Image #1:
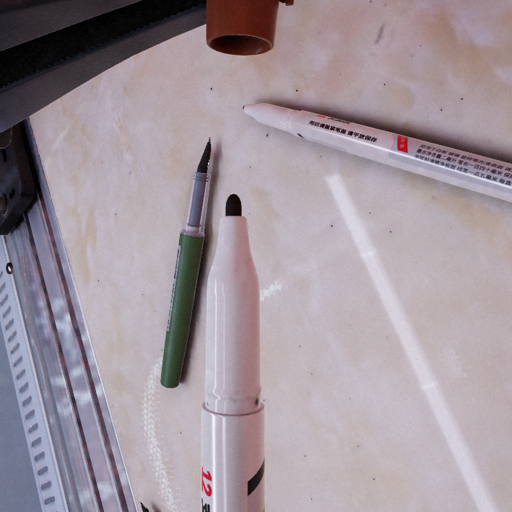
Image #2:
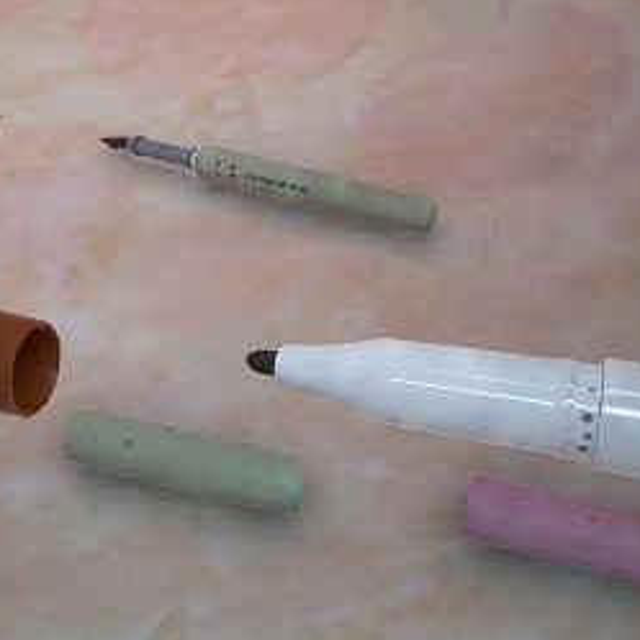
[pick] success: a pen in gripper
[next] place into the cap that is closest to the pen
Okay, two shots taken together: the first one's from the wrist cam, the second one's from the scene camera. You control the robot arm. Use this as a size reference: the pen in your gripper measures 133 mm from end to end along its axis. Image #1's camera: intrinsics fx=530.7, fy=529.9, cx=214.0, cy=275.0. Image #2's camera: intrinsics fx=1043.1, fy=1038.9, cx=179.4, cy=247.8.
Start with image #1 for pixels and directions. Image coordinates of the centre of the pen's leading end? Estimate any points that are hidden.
(233, 193)
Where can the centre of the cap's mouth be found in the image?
(240, 45)
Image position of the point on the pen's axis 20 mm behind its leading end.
(233, 324)
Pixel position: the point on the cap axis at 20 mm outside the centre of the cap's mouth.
(232, 174)
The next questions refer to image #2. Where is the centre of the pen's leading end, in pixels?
(246, 359)
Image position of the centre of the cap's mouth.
(36, 369)
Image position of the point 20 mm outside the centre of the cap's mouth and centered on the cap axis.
(205, 404)
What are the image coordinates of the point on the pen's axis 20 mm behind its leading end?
(450, 390)
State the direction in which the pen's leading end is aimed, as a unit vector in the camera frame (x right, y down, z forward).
[-0.93, -0.11, 0.34]
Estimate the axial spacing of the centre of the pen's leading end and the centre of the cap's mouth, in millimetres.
23
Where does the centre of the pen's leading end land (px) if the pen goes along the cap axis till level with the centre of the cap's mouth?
(47, 321)
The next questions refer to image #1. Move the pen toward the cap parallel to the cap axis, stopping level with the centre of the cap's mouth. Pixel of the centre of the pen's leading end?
(243, 34)
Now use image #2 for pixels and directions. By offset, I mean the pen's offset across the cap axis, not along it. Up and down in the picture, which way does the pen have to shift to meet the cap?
Down
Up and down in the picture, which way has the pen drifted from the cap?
Up
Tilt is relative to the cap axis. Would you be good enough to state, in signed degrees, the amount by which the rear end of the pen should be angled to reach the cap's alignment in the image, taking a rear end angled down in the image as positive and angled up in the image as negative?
+2°
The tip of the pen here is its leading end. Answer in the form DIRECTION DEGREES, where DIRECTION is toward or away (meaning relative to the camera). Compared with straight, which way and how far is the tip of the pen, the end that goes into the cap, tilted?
toward 3
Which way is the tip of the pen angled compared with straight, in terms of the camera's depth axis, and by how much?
Toward the camera, 3°
